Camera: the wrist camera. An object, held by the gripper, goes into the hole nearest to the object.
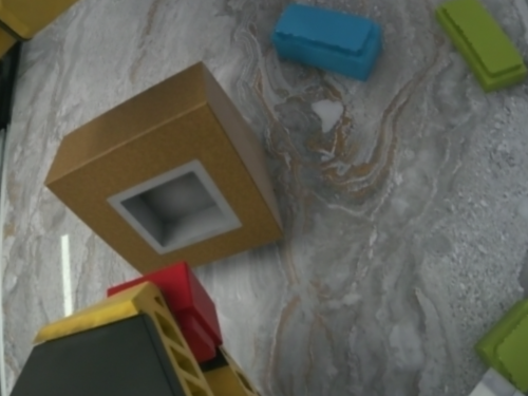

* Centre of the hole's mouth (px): [176, 213]
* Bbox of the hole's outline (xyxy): [119, 170, 230, 247]
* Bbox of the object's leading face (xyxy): [105, 260, 215, 327]
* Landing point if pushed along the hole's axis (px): [166, 224]

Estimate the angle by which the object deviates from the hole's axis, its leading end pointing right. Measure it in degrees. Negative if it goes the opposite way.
-7

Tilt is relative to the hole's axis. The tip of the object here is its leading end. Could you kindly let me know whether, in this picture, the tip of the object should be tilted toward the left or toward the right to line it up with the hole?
The tip should be tilted toward the right.

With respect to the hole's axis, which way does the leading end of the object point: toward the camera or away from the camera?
Away

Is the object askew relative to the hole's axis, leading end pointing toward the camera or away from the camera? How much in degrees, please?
Away, 6 deg

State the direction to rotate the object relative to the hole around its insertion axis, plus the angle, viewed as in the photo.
counterclockwise, 6°

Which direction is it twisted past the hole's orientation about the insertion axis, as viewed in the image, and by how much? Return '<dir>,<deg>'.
clockwise,6

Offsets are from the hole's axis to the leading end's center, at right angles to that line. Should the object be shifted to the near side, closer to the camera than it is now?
Yes

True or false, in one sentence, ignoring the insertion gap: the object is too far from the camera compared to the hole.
True, it is too far from the camera.
